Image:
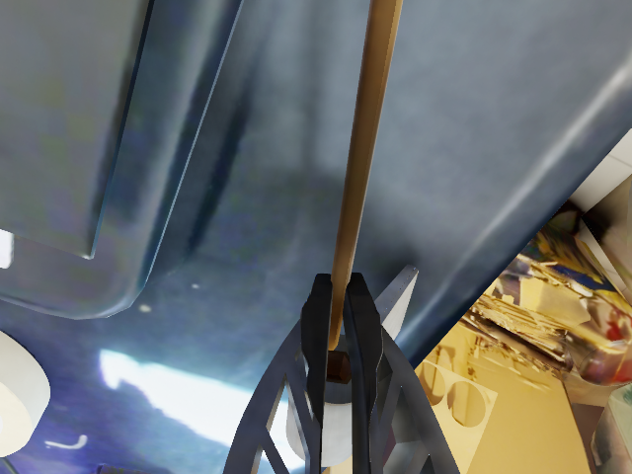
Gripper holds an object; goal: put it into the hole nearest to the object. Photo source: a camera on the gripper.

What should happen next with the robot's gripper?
Swing the object's rear end 8° farther from the camera, pivoting on its leading end. Move the object 3 mm right and 5 mm closer to the camera. Then push it straight in.
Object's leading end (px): x=329, y=343
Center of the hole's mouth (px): x=335, y=366
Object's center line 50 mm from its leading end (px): x=349, y=223
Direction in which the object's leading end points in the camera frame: [-0.07, 0.69, 0.72]
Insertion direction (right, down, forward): [-0.09, 0.78, 0.61]
